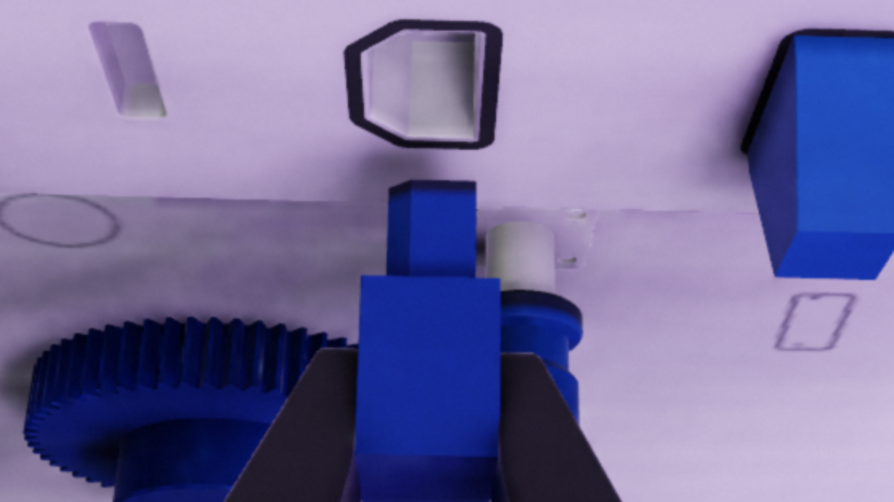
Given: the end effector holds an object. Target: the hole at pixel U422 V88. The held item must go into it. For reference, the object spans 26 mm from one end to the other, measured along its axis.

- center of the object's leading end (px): (431, 214)
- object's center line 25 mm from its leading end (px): (426, 471)
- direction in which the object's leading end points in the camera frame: [0.02, -0.92, 0.38]
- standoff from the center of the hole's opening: 8.4 mm
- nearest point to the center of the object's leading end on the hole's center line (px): (419, 166)
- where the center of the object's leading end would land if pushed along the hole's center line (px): (433, 139)
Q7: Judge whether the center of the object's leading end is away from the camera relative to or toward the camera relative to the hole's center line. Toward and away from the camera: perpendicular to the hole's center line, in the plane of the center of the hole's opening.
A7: away
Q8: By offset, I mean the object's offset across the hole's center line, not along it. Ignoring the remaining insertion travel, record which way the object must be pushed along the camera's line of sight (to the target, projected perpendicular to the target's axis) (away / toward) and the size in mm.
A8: Toward, 9.5 mm
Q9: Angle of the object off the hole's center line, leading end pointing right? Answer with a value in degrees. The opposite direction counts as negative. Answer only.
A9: -1
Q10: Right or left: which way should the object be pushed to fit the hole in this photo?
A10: It should be pushed to the left.
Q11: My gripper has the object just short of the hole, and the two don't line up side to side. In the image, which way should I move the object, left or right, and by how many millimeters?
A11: Left, 1.3 mm
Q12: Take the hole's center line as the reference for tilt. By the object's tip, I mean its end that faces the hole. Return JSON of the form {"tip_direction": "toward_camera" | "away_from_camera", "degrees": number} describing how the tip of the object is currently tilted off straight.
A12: {"tip_direction": "toward_camera", "degrees": 5}
